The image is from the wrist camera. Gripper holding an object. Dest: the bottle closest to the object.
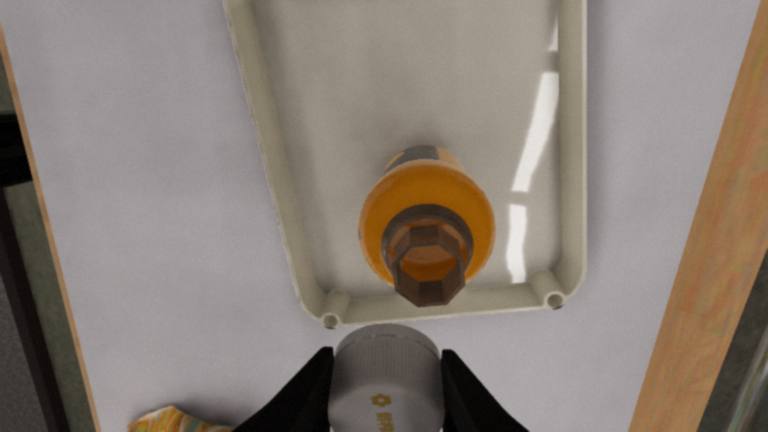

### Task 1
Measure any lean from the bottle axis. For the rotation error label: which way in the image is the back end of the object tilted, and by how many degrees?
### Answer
Right, 3°
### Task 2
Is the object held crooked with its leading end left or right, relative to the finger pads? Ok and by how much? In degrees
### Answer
0°
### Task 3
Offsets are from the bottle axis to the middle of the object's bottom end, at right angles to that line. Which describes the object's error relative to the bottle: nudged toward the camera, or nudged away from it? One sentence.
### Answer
It's nudged away from the camera.
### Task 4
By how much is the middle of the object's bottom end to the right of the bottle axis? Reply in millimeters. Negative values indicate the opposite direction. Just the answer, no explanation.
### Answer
-11.9
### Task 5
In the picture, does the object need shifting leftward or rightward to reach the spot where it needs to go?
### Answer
It needs shifting rightward.
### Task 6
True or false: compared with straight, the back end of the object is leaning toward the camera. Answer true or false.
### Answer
false
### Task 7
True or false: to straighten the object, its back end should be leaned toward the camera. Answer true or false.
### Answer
true
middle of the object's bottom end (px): x=387, y=360
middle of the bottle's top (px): x=428, y=275
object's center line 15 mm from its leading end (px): x=386, y=408
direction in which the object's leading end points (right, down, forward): [0.03, -0.52, 0.86]
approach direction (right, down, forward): [0.08, -0.31, 0.95]
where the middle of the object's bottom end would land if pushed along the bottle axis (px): x=392, y=315
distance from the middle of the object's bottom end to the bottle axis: 20.2 mm
